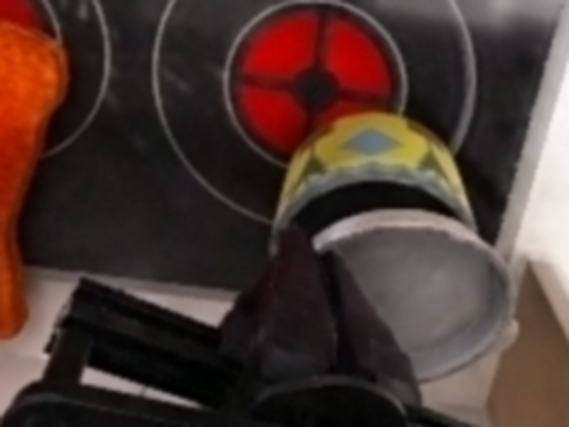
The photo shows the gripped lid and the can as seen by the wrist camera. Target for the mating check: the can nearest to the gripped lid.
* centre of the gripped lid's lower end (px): (392, 287)
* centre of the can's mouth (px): (375, 273)
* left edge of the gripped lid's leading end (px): (288, 295)
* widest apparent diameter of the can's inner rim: 205 px
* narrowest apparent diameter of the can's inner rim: 173 px
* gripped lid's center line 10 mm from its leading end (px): (395, 315)
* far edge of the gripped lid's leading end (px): (395, 353)
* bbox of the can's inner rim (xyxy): [272, 181, 476, 355]
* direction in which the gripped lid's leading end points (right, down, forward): [-0.05, -0.59, 0.80]
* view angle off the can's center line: 33°
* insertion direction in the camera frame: [-0.02, -0.40, 0.92]
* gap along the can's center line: 6.6 mm
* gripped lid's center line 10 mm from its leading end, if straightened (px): (394, 309)
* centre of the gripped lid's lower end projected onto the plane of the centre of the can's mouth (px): (391, 274)

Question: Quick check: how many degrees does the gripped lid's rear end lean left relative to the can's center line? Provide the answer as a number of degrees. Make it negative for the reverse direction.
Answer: -1

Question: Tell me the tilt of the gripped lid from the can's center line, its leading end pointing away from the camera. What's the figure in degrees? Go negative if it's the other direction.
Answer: -13

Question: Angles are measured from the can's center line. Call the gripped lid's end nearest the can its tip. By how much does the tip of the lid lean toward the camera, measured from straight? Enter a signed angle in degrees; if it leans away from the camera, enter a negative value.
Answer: 13°
